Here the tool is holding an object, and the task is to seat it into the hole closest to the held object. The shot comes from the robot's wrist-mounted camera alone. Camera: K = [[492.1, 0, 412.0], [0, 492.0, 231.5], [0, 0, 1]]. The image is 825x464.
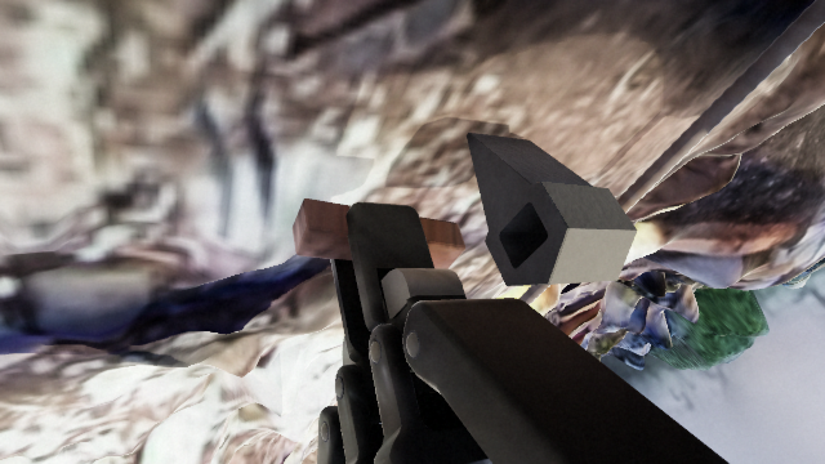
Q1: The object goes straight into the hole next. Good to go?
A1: Not yet. Tilt the object's rear end 6° toward the bottom of the picture and 4° to the near side, pivoting on its leading end. Twist it 3° counterclockwise, as seen from its rear end. Shift the object 4.2 mm toward the top of the picture and 13.0 mm to the near side. Then slide it straight in.
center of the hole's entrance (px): (522, 235)
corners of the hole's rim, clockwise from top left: (529, 200), (550, 236), (514, 270), (497, 235)
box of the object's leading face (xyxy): [439, 223, 469, 272]
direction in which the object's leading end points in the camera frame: [0.87, 0.11, 0.47]
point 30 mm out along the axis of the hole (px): (449, 234)

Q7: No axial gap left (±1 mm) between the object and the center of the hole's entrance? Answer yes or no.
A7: no
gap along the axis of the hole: 18.1 mm
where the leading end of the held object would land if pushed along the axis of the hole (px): (495, 248)
